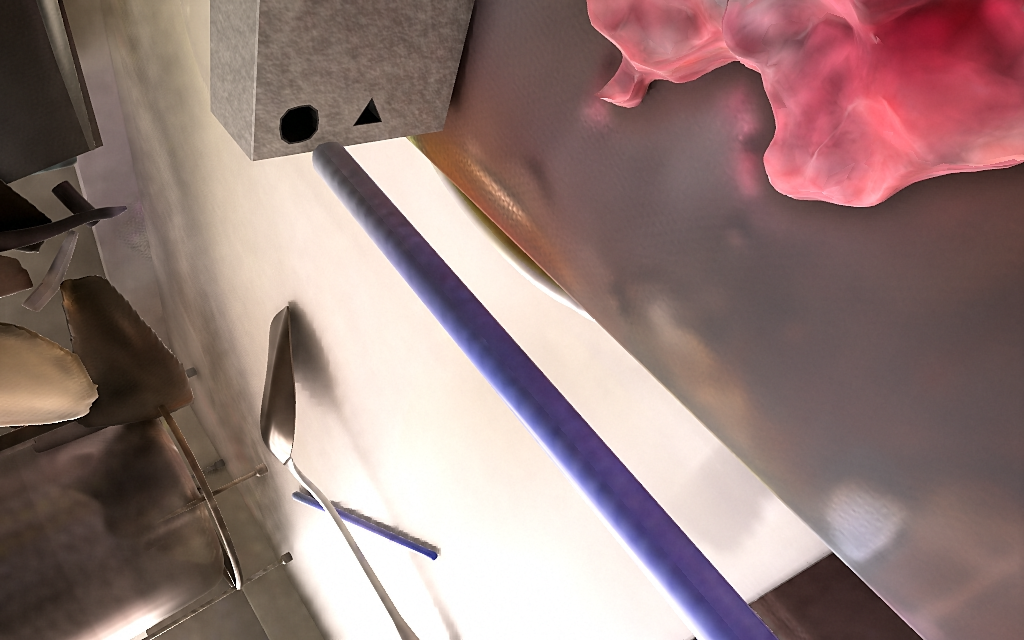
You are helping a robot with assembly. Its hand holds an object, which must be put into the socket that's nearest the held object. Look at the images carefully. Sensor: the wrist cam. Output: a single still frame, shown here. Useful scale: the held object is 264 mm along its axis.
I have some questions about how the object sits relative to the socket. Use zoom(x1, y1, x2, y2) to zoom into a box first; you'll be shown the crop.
zoom(240, 60, 400, 220)
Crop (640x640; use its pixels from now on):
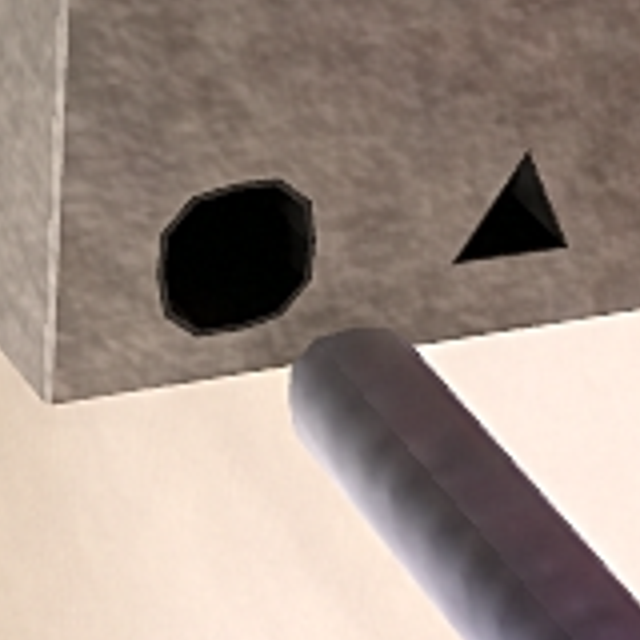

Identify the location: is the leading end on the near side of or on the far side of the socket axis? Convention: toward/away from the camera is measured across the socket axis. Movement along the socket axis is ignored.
Far side

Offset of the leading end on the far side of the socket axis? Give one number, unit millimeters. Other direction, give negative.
1.7

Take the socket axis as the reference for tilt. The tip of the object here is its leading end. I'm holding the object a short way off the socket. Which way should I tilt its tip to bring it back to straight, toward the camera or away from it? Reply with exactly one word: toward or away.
toward

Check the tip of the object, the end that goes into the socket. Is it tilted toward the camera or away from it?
Away from it

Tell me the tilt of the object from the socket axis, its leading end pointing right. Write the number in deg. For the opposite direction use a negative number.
1

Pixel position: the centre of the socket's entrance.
[237, 258]

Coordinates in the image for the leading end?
[343, 378]

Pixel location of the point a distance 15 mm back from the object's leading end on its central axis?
[463, 519]

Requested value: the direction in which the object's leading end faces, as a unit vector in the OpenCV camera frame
[-0.55, -0.60, 0.59]

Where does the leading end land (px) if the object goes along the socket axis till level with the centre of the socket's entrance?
[253, 277]

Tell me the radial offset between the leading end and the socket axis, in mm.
1.7
